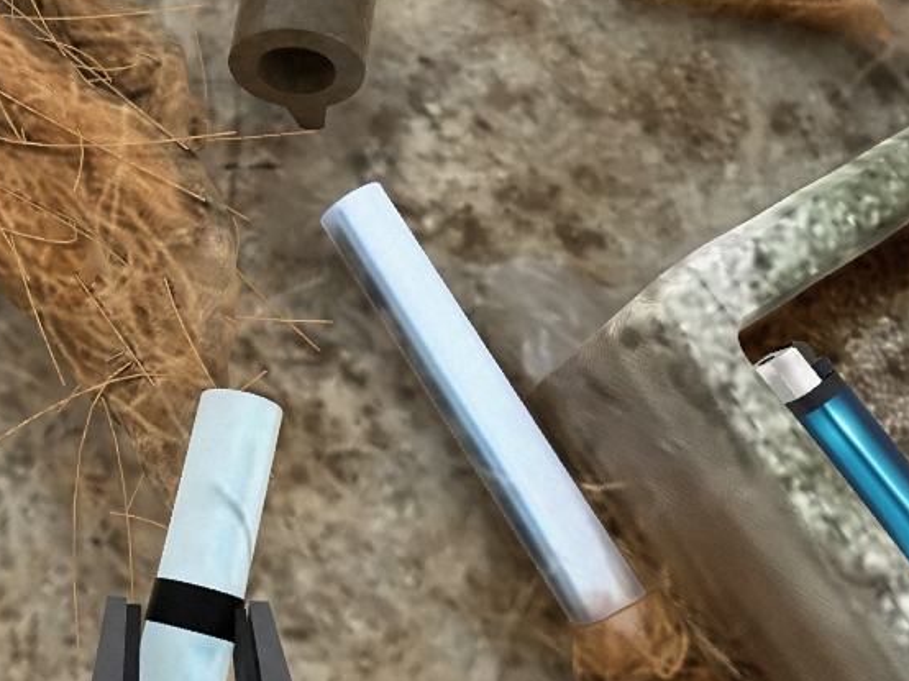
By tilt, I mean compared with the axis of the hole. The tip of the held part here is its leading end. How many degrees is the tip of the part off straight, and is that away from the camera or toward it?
3°, away from the camera

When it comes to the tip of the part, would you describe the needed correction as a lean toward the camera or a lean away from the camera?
Toward

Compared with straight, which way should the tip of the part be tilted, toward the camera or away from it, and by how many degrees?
Toward the camera, 3°

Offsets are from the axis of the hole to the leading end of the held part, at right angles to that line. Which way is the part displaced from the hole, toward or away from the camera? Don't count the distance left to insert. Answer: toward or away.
toward

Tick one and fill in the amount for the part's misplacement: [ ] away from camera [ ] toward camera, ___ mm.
Toward camera, 3.9 mm

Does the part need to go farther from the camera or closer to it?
Farther from the camera, by 3.9 mm.

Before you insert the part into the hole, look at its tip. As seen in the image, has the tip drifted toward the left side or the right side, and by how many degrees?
The right side, 3 degrees

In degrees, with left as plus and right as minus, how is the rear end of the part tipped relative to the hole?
+3°

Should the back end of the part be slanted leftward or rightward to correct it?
It should be slanted rightward.
